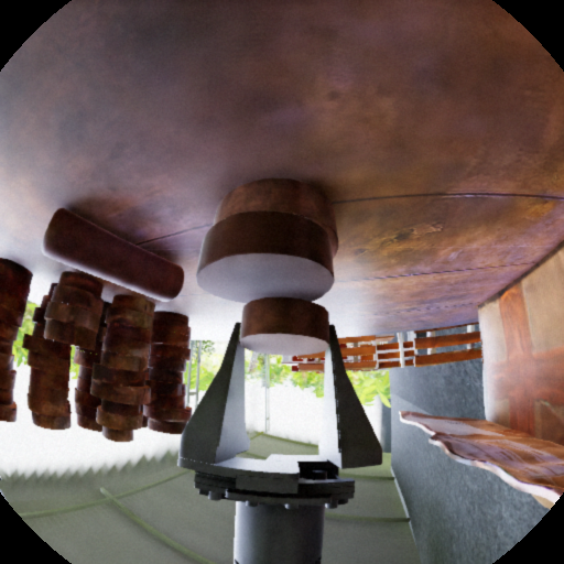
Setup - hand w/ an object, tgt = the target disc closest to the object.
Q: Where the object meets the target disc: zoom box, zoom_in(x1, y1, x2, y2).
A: zoom_in(150, 140, 440, 430)
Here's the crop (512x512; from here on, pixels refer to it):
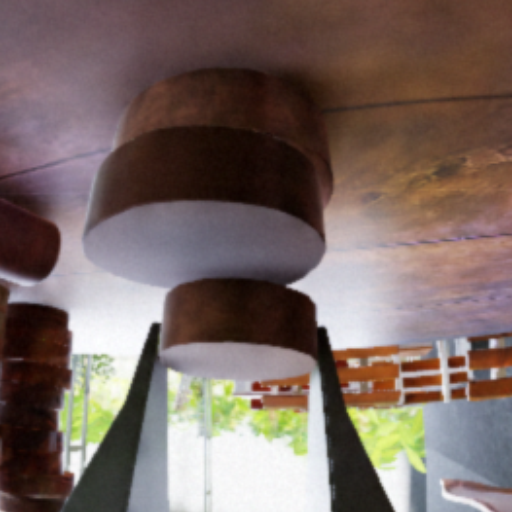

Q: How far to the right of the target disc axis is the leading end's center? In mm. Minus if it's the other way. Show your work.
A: Leading end at (238, 311), target disc at (208, 260)
Gap along the axis ≈ 5.3 mm
Pushed straight on, it lands at (238, 296)
Its miss has a component of 30.8 px right
Scale that way ≈ 3.35 px/mm
Offset = 30.8 / 3.35 = 9.2 mm
Final answer: 9.2

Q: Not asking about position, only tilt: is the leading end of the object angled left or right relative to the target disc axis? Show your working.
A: Leading end at (238, 311)
10 mm back along its center line: (237, 339)
If it were straight, that would be at (238, 340)
The difference has a component of 1.0 px left
At about 3.06 px/mm, that's 1.0 / 3.06 = 0.3 mm
Its back end leans asin(0.3 / 10) = 2° that way, so its leading end points right
Final answer: Right

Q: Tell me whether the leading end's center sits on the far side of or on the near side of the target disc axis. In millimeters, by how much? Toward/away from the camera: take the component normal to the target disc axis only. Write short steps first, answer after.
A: Leading end at (238, 311), target disc at (208, 260)
Gap along the axis ≈ 5.3 mm
Pushed straight on, it lands at (238, 296)
Its miss has a component of 34.2 px to the far side
Scale that way ≈ 1.0 px/mm
Offset = 34.2 / 1.0 = 34.2 mm
Final answer: 34.2 mm to the far side

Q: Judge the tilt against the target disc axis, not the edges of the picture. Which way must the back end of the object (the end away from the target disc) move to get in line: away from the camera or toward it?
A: Away from the camera

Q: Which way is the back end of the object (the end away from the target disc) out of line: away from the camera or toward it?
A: Toward it

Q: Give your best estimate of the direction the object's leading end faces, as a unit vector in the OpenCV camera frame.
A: [0.04, -0.89, 0.46]

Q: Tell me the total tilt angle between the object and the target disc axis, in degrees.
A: 6
